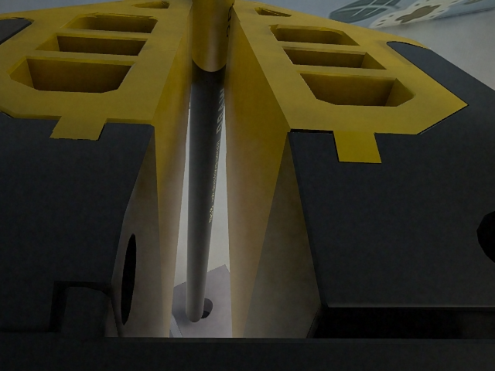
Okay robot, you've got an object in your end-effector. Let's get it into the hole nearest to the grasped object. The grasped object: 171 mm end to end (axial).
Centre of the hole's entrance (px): (202, 307)
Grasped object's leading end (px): (194, 313)
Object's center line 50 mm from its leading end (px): (197, 266)
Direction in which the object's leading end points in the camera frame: [-0.10, 0.53, 0.84]
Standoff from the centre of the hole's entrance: 4.9 mm
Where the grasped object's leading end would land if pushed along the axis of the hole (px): (194, 317)
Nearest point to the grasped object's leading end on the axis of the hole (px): (202, 303)
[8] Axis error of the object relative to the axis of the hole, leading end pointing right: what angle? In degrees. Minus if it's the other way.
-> 0
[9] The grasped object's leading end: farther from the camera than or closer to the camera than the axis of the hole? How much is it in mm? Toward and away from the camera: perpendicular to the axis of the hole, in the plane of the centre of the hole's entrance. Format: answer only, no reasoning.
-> Closer, 4.5 mm
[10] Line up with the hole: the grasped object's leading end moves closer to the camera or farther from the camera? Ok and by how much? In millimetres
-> Farther, 4.5 mm
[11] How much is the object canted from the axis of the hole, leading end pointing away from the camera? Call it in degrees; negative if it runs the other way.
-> 0
